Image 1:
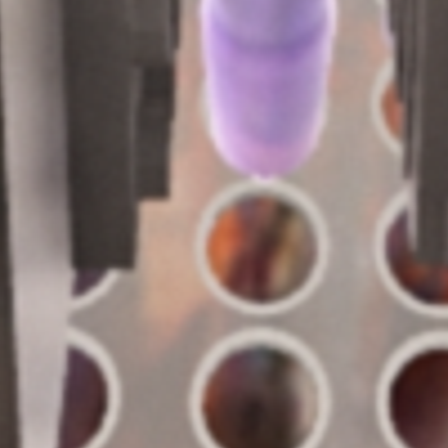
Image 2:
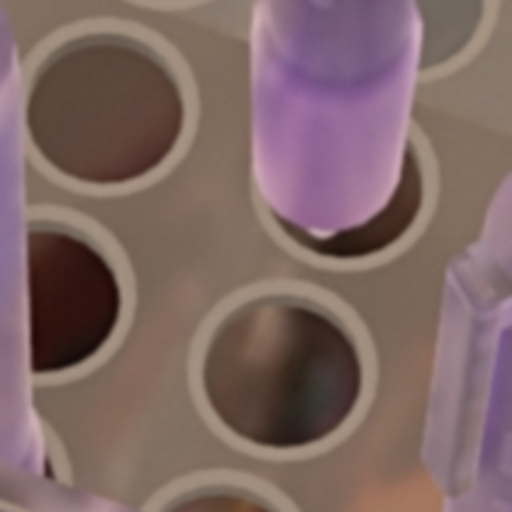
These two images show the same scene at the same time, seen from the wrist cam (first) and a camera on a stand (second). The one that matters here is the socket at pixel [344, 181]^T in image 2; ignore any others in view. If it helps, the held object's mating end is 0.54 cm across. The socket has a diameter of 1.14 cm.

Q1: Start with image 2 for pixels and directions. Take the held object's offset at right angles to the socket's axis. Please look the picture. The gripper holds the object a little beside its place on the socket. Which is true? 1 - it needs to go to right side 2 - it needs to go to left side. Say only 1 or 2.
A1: 1

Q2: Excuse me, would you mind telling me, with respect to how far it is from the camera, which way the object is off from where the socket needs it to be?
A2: Too near the camera
